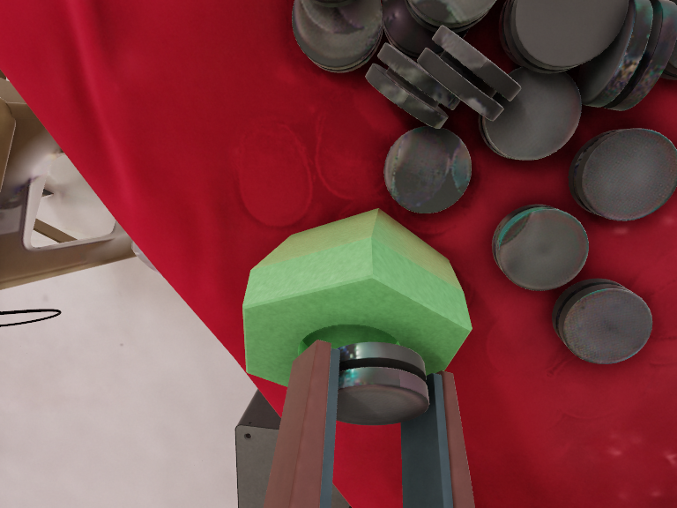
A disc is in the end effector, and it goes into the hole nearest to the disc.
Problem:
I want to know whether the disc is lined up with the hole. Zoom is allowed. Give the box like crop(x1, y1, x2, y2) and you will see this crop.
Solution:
crop(240, 190, 550, 500)
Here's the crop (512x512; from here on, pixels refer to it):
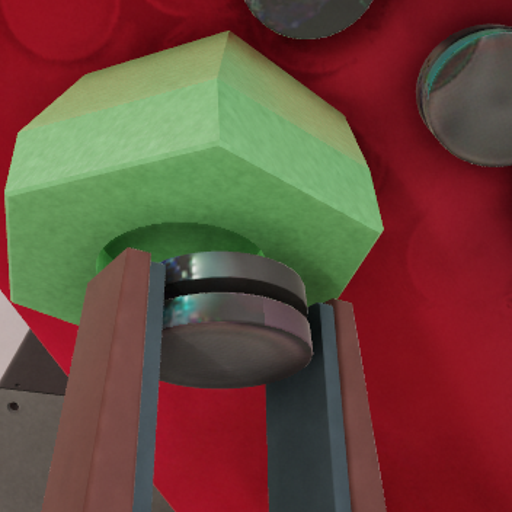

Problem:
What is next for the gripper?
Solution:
Swing the disc's tail end 3 degrees closer to the camera, pivoting on its leading end. Move the disc 7.1 mm left and 6.0 mm farther from the camera. Then push it straight in.
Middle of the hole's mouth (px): (181, 270)
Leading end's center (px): (217, 292)
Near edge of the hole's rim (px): (179, 222)
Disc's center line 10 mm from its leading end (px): (219, 343)
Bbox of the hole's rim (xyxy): [95, 222, 267, 311]
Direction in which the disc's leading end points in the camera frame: [0.02, -0.76, 0.65]
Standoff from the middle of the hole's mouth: 8.1 mm
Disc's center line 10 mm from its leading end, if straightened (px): (219, 342)
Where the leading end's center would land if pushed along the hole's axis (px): (216, 255)
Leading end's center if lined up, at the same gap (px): (181, 306)
